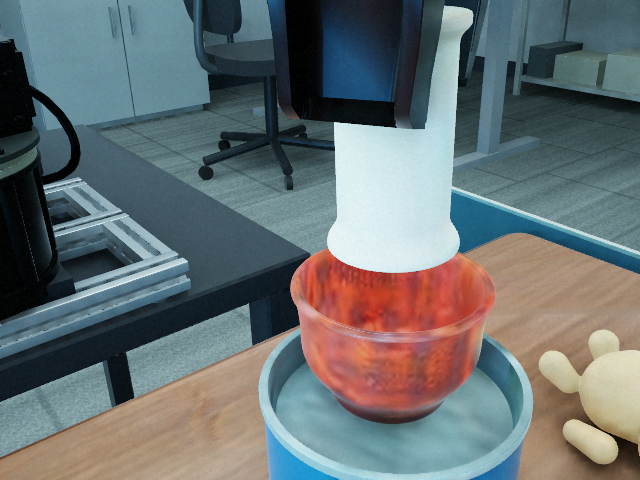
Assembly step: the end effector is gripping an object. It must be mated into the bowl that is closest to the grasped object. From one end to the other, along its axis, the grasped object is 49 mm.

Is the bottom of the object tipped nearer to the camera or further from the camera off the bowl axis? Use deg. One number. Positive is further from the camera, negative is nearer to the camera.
0
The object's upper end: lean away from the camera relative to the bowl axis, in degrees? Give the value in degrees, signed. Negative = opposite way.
0
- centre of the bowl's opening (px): (391, 279)
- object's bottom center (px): (392, 242)
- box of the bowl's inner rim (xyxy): [300, 240, 485, 330]
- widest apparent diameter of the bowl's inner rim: 184 px
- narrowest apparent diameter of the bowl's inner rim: 90 px
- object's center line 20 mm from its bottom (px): (393, 157)
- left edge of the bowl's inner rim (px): (300, 276)
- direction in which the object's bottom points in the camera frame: [0.04, 0.91, 0.42]
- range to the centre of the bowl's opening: 14.9 cm
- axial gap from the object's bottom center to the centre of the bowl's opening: 10.0 mm
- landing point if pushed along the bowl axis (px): (391, 281)
